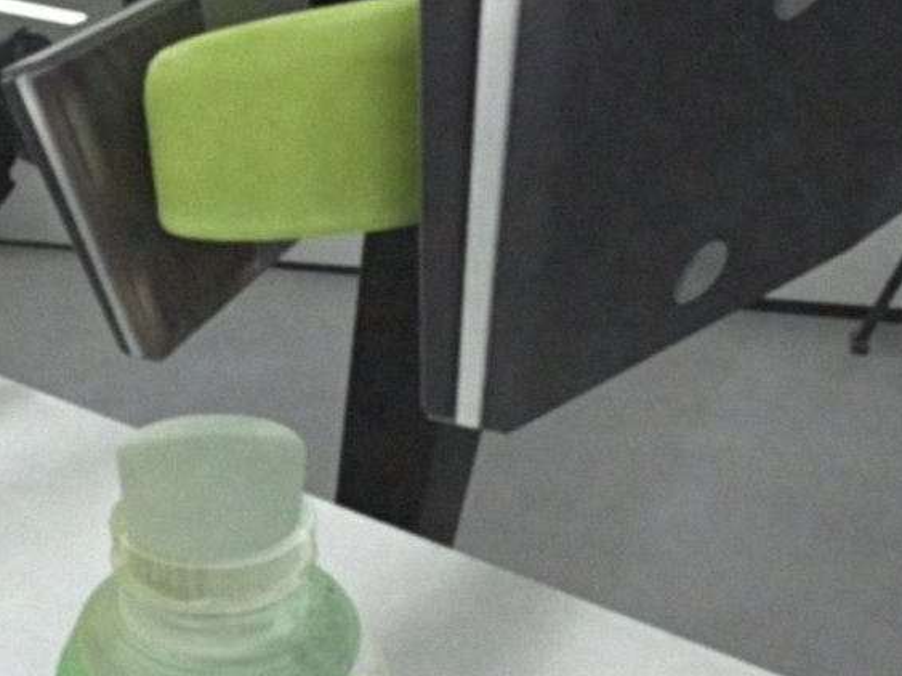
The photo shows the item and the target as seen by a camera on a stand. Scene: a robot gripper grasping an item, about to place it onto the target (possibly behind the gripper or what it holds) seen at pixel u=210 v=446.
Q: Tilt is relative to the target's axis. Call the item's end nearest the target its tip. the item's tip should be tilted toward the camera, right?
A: yes
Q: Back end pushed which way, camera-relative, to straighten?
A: Away from the camera.
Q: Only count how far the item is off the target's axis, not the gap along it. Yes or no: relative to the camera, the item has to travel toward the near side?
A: No
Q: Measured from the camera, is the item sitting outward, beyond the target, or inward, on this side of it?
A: Inward
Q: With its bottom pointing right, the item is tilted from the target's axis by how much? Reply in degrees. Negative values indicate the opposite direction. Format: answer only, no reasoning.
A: 5
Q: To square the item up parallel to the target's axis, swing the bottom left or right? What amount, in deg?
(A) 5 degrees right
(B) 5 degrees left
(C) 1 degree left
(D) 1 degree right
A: B
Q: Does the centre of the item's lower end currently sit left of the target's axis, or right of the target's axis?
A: right
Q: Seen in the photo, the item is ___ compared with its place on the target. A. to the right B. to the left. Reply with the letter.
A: A
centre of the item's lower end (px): (329, 199)
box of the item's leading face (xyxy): [160, 169, 523, 240]
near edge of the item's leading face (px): (352, 233)
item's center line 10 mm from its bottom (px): (332, 52)
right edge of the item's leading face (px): (512, 176)
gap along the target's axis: 29.2 mm
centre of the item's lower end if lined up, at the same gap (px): (204, 199)
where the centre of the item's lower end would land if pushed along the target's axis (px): (306, 487)
